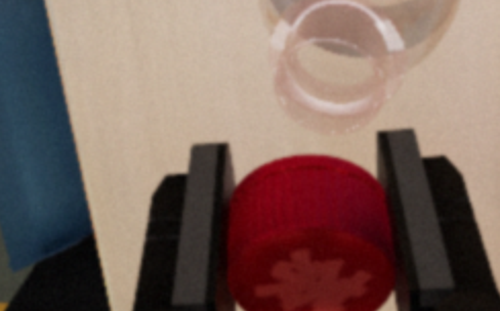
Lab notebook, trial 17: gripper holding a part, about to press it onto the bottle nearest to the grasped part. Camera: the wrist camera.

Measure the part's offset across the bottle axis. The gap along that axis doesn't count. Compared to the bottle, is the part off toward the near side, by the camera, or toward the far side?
Toward the far side, 6.9 mm.
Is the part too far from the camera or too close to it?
Too far from the camera, by 6.9 mm.
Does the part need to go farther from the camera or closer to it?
Closer to the camera, by 6.9 mm.
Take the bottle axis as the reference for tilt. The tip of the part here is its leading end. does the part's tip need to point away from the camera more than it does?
yes
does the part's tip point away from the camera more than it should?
no
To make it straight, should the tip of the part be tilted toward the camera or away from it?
The tip should be tilted 11° away from the camera.
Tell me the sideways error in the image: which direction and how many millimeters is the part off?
Right, 1.9 mm
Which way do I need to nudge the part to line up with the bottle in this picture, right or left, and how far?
Left, 1.9 mm
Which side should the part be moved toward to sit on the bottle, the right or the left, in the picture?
left
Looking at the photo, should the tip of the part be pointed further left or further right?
It should be pointed further right.
